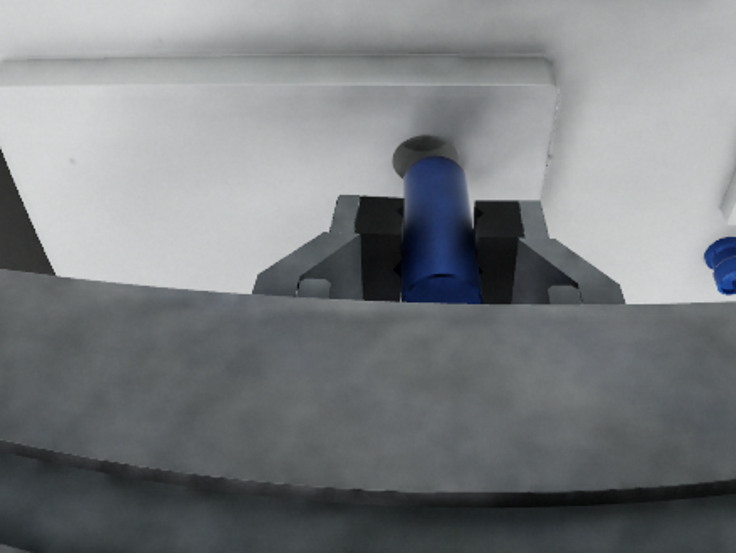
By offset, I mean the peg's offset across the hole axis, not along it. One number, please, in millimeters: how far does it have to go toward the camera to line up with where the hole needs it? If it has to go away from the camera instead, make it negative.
+4.0 mm

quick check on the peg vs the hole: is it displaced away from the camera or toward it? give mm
away from the camera, 4.0 mm

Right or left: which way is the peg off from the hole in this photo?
It's off to the right.

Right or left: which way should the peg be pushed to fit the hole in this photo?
It should be pushed to the left.

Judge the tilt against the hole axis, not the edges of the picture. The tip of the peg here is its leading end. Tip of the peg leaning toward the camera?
No
